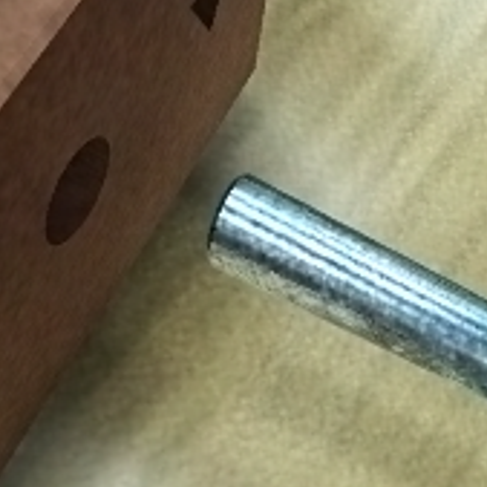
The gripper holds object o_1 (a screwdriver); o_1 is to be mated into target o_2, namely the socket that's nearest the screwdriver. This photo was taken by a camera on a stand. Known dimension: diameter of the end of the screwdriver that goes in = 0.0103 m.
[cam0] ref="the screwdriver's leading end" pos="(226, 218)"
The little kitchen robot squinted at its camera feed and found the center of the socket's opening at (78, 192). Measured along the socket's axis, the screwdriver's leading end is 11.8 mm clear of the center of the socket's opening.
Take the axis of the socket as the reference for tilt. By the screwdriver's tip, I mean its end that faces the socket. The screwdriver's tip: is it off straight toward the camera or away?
Away, by 5°.
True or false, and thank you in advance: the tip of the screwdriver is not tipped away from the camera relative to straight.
False
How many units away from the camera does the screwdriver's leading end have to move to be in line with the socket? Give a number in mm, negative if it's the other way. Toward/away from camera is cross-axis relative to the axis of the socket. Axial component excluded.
-3.6
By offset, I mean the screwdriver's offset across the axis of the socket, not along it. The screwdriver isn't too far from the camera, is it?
Yes, it is.
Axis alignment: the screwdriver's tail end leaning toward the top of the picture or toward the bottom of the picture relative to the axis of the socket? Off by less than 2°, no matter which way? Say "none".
up
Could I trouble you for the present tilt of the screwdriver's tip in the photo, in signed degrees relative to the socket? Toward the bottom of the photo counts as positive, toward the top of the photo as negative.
+4°
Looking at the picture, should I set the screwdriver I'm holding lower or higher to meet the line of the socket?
lower
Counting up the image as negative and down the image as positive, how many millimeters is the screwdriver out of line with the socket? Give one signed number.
-5.2 mm
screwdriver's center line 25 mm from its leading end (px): (438, 325)
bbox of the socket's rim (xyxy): [44, 136, 109, 245]
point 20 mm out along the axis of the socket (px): (273, 302)
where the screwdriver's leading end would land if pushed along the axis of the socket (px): (113, 150)
